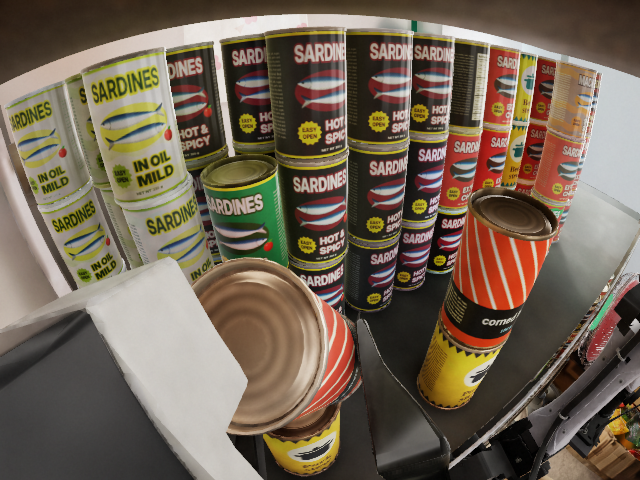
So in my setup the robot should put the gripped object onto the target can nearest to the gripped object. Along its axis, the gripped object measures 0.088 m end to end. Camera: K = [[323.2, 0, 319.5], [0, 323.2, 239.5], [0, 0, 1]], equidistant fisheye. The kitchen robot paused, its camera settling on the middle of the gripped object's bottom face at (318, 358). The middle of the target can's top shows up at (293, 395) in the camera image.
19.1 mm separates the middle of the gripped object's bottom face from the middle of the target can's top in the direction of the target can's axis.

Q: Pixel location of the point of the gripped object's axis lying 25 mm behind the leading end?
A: (304, 355)
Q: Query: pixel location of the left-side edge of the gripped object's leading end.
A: (272, 365)
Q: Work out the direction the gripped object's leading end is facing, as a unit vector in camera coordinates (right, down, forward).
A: [0.27, 0.38, 0.89]
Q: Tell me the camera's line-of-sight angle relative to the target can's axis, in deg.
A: 28
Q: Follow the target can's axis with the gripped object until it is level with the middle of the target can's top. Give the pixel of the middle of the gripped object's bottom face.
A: (320, 376)
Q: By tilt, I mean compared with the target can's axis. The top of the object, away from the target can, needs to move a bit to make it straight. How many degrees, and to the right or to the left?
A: 18° to the right
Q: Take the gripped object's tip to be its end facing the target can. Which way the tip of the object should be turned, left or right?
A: It should be turned to the left.
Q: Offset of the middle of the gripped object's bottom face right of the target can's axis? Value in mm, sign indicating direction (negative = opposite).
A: 16.8
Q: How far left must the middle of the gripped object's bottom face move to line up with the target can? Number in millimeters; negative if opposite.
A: 16.8
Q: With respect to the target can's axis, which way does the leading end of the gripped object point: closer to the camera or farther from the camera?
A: Farther
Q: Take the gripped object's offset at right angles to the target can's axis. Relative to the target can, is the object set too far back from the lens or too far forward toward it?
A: Too far back from the lens, 10.7 mm.
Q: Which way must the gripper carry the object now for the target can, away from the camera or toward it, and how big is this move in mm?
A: Toward the camera, 10.7 mm.
